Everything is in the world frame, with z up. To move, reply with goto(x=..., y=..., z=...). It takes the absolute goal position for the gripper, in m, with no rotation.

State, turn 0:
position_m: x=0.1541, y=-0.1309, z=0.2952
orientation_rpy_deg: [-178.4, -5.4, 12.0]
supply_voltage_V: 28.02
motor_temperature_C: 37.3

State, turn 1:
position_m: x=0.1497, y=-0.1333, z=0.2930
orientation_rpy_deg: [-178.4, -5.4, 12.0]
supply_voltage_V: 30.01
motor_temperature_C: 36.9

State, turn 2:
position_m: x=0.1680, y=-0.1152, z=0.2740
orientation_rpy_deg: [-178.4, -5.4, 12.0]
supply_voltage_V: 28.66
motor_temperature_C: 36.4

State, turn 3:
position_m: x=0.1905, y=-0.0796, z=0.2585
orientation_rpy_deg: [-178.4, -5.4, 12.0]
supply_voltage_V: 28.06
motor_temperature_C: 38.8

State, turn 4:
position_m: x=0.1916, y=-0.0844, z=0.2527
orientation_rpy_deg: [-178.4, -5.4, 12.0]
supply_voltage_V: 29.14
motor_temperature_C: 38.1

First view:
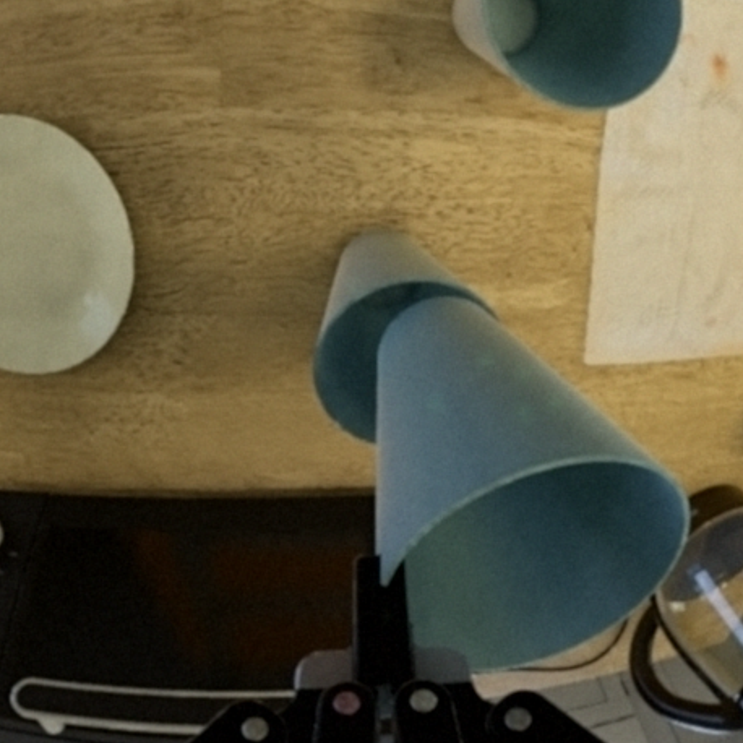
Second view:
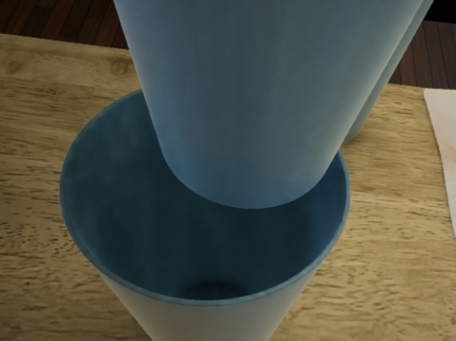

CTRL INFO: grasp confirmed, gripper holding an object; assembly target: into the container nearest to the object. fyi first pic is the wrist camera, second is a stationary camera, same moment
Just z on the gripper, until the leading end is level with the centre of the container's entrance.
goto(x=0.1916, y=-0.0844, z=0.2496)
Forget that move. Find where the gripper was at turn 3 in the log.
x=0.1905, y=-0.0796, z=0.2585
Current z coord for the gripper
0.2527 m
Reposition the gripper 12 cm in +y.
goto(x=0.1916, y=0.0356, z=0.2527)
